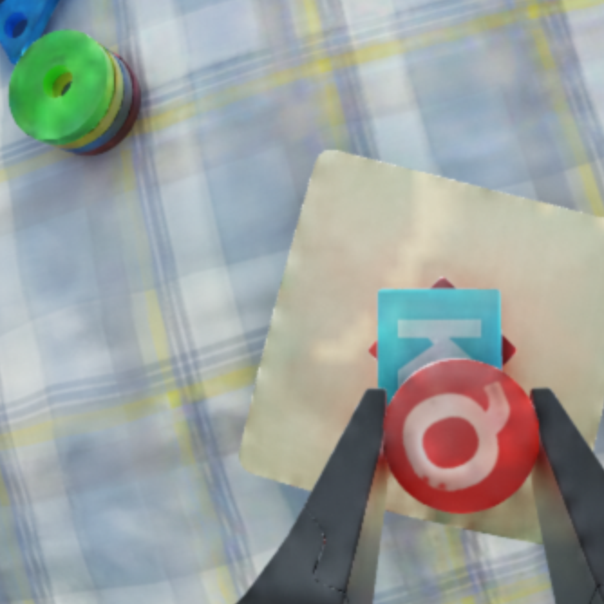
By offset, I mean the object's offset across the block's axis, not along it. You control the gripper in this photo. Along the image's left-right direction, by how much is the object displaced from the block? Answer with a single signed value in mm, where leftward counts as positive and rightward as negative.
-3.8 mm
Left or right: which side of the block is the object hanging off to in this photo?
right
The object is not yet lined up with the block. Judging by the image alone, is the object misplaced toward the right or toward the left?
Toward the right
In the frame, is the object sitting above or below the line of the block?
Below
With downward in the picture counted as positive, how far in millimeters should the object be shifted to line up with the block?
-16.8 mm
